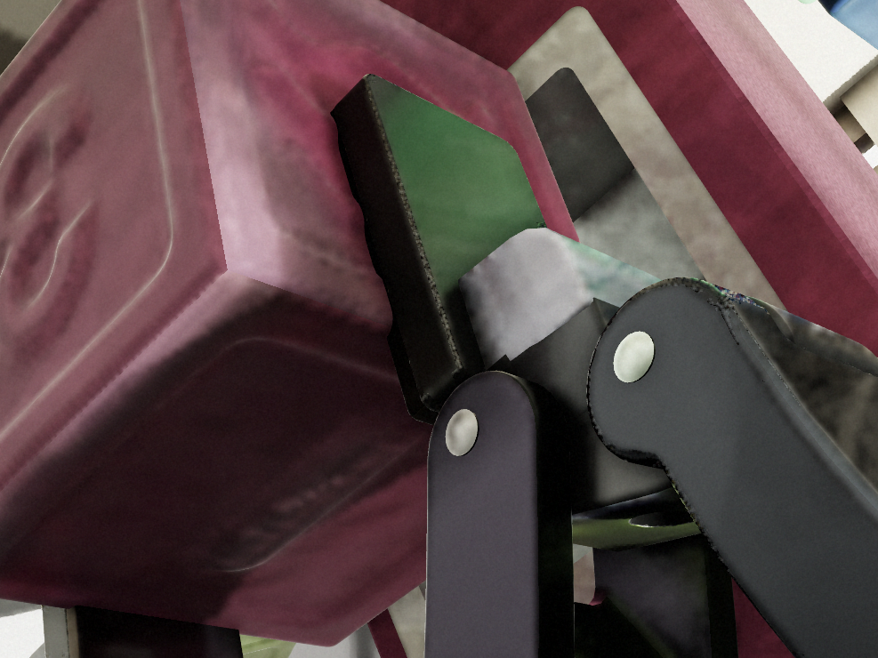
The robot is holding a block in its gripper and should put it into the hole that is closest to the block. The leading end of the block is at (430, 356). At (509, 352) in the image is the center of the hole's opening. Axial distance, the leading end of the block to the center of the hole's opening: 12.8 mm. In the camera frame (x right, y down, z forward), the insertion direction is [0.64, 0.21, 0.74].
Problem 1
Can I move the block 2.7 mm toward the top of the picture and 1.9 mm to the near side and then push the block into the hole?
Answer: Not yet. Tilt the block's tail end 5.1° toward the bottom of the picture and 8.2° to the near side, pivoting on its leading end. Roll it 3.5° counterclockwise, as seen from its tail end. Then make that move, and slide it straight in.
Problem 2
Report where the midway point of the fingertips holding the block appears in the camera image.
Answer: (248, 262)
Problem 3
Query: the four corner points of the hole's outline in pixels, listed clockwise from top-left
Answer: (303, 313), (567, 60), (785, 405), (448, 657)
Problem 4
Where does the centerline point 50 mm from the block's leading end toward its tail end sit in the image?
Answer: (77, 233)
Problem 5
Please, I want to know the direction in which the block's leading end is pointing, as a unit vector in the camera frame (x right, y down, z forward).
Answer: [0.71, 0.31, 0.63]
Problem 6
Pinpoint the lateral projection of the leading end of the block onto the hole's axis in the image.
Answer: (447, 337)
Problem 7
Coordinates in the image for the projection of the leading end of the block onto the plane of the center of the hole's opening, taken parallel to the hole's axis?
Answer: (493, 369)
